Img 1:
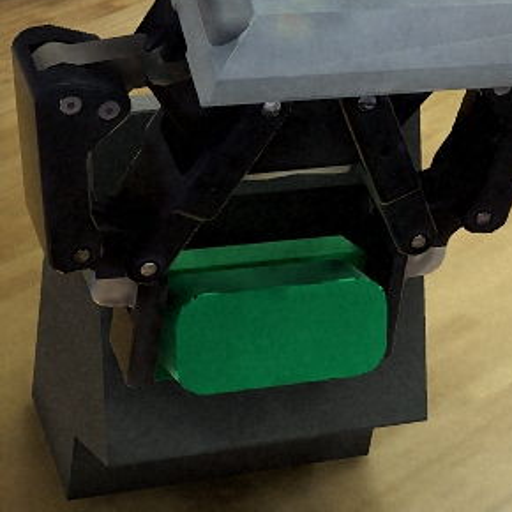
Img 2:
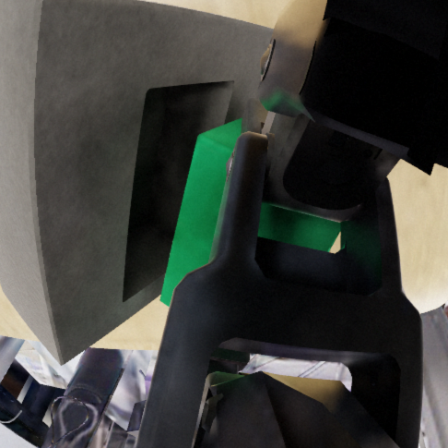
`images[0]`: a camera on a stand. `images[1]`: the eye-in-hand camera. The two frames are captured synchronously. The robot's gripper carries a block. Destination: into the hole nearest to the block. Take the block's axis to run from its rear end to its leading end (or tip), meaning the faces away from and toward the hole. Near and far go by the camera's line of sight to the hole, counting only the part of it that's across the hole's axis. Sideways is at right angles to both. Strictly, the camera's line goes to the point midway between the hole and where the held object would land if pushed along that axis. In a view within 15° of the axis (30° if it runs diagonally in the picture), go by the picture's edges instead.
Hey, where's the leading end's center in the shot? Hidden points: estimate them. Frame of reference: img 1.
(238, 297)
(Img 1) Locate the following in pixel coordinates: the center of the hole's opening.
(260, 254)
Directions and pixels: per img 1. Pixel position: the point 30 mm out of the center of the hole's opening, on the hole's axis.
(296, 272)
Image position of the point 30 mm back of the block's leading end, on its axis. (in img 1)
(272, 326)
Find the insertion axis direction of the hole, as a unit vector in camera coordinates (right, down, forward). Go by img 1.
[-0.46, -0.14, 0.88]
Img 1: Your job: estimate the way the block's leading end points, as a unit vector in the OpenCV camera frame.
[-0.44, -0.22, 0.87]
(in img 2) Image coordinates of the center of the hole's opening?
(174, 197)
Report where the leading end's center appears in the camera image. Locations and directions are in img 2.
(201, 213)
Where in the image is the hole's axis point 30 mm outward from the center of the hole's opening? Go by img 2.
(263, 251)
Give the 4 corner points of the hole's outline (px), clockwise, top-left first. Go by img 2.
(146, 88), (235, 80), (190, 254), (122, 303)
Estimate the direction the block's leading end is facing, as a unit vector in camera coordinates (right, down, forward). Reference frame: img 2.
[-0.84, -0.41, 0.36]
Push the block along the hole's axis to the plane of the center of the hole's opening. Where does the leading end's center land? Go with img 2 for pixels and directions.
(192, 207)
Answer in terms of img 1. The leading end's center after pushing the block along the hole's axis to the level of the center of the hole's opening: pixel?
(234, 295)
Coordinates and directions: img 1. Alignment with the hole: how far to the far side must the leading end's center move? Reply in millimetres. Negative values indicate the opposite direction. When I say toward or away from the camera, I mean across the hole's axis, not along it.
1
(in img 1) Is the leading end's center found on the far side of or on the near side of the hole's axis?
near side
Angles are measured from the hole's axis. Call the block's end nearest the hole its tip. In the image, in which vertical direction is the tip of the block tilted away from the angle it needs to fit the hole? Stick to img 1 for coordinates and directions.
Up
